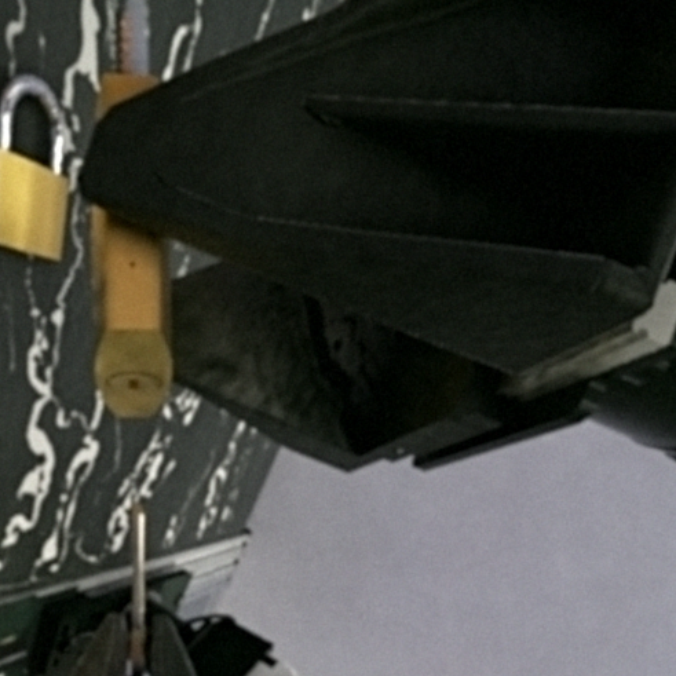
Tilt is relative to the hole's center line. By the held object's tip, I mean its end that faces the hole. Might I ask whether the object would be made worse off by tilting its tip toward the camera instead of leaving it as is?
Yes
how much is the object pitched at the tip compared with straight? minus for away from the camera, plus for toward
+5°
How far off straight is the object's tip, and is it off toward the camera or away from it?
5°, toward the camera
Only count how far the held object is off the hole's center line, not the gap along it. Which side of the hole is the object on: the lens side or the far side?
the lens side
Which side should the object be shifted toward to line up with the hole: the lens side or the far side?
the far side
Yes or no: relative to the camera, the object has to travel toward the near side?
No
